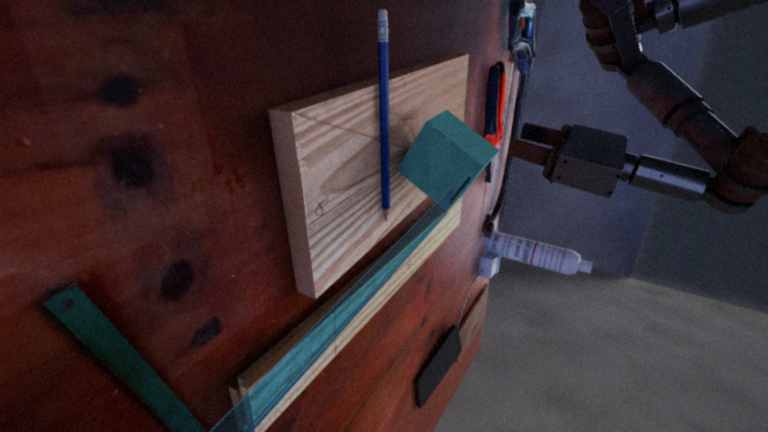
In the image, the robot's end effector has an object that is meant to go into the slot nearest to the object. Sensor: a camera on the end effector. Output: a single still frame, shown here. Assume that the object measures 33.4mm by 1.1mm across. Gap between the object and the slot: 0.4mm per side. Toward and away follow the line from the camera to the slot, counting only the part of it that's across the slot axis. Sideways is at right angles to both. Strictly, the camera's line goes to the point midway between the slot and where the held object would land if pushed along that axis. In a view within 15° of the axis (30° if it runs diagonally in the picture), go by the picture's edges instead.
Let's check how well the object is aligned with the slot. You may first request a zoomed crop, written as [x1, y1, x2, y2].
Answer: [410, 140, 520, 250]
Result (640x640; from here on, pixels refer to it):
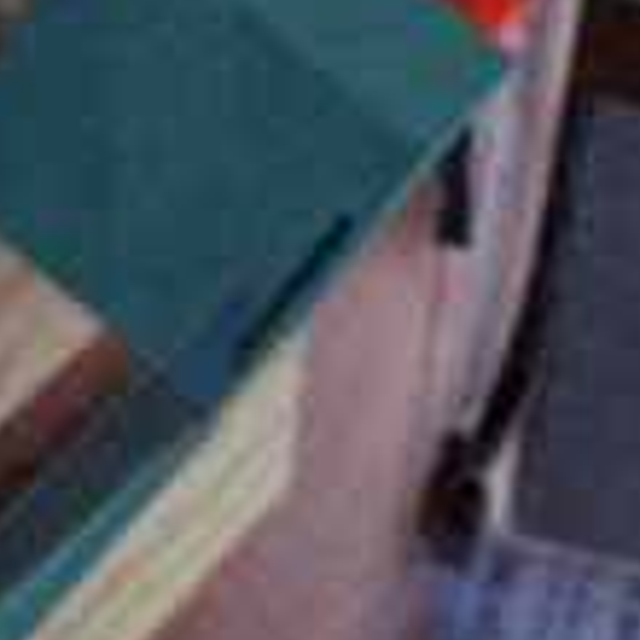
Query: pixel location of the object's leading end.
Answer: [240, 339]
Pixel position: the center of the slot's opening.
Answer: [284, 297]
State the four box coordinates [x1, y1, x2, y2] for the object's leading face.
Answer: [209, 242, 272, 431]
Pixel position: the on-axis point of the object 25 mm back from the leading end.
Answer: [172, 412]
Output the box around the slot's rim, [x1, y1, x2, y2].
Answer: [219, 212, 354, 376]
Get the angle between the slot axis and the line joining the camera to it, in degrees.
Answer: 31
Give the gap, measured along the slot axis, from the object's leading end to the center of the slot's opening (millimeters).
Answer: 13.8
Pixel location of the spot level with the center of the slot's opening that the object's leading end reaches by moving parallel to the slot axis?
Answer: [274, 304]
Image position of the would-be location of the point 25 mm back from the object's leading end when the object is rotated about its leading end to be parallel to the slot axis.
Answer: [171, 411]
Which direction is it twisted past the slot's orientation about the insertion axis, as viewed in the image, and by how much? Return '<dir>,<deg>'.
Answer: counterclockwise,17
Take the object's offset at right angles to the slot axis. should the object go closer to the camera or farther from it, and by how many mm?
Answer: closer to the camera, 2.0 mm
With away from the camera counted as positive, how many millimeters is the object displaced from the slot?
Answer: 2.0 mm
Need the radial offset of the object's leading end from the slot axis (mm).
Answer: 2.0
